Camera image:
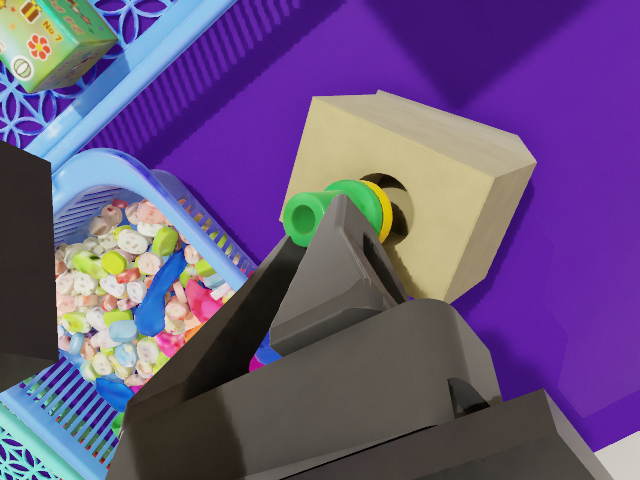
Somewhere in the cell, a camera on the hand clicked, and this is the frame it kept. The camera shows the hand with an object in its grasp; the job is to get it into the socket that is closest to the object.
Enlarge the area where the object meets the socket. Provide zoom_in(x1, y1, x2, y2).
zoom_in(260, 110, 470, 320)
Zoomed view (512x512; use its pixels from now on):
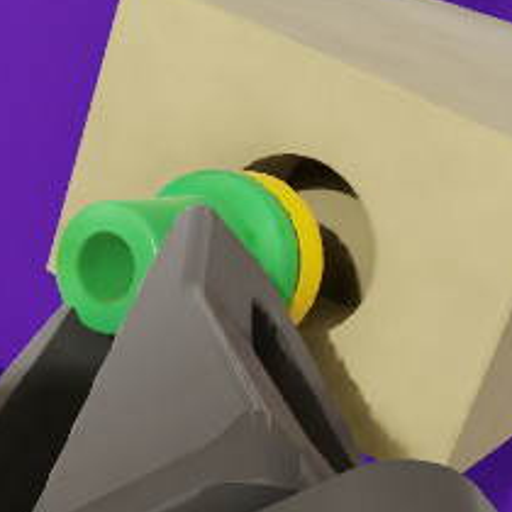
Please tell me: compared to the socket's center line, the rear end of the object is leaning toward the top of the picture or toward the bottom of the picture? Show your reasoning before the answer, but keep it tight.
Leading end at (248, 257)
30 mm back along its center line: (112, 267)
If it were straight, that would be at (115, 303)
The difference has a component of 35.2 px toward the top of the picture
At about 8.75 px/mm, that's 35.2 / 8.75 = 4.0 mm
Its rear end leans asin(4.0 / 30) = 8° that way, so its leading end points toward the bottom of the picture
Answer: up
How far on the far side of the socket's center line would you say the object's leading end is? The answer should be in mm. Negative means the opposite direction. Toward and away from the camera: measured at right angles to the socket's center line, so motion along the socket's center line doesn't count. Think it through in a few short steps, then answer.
Leading end at (248, 257), socket at (291, 246)
Gap along the axis ≈ 6.9 mm
Pushed straight in, it lands at (274, 248)
Its miss has a component of 16.5 px to the far side
Scale that way ≈ 6.44 px/mm
Offset = 16.5 / 6.44 = 2.6 mm
Answer: 2.6
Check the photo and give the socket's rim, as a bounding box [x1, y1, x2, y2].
[212, 153, 375, 336]
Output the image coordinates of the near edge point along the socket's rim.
(370, 218)
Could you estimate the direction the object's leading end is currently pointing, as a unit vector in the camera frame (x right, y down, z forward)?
[0.58, -0.07, 0.81]
